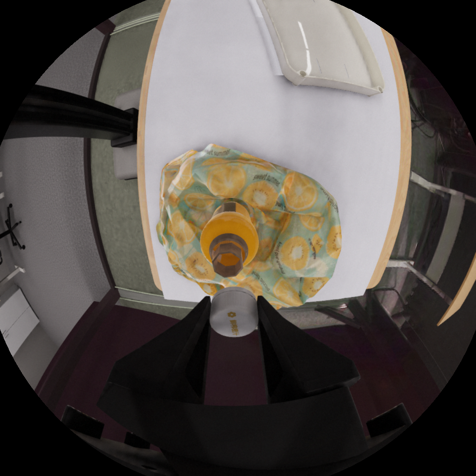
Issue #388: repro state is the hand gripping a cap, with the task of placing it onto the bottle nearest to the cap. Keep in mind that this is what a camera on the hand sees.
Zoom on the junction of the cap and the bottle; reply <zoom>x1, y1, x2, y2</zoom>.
<zoom>150, 230, 290, 370</zoom>
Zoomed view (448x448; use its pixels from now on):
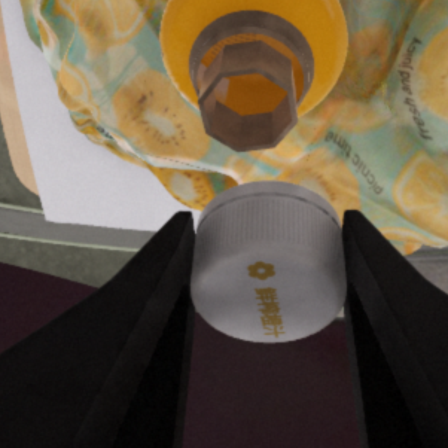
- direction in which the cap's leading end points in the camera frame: [-0.01, -0.40, 0.92]
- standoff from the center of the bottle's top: 32.1 mm
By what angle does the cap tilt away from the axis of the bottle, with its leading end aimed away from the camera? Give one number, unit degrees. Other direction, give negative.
-1
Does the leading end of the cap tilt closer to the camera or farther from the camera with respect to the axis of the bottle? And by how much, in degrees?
1 degree closer
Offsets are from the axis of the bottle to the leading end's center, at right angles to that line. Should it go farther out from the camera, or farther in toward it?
Farther in toward the camera, 11.3 mm.
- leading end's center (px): (269, 234)
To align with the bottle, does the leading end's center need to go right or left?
left
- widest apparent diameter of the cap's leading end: 145 px
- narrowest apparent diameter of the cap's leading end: 100 px
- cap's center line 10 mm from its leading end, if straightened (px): (268, 267)
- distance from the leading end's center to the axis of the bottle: 12.8 mm
